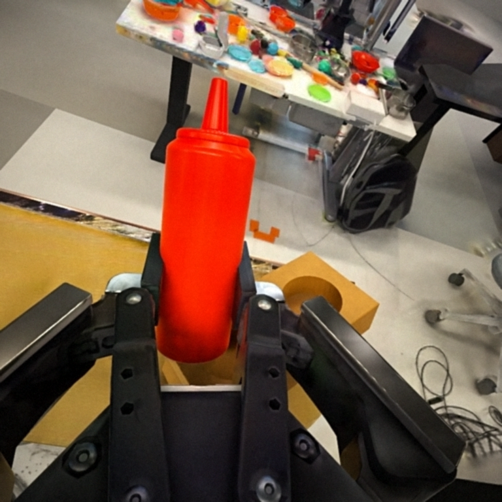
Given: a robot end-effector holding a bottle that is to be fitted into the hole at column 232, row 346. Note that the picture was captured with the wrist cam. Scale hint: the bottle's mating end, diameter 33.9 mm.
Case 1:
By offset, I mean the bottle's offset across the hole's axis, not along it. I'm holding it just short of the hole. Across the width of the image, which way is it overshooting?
To the left.

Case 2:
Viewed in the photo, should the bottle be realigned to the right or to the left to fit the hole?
Right

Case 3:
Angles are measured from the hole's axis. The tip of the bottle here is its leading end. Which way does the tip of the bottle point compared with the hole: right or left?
Left

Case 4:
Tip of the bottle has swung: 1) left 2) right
1

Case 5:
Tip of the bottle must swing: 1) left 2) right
2

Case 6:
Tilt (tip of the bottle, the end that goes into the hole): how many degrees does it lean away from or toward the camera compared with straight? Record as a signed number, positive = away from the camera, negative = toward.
-24°

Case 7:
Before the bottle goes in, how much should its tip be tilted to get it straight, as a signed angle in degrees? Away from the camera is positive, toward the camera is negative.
+24°

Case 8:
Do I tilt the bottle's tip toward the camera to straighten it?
No.

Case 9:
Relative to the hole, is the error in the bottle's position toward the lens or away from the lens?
Toward the lens

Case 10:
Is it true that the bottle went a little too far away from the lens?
No
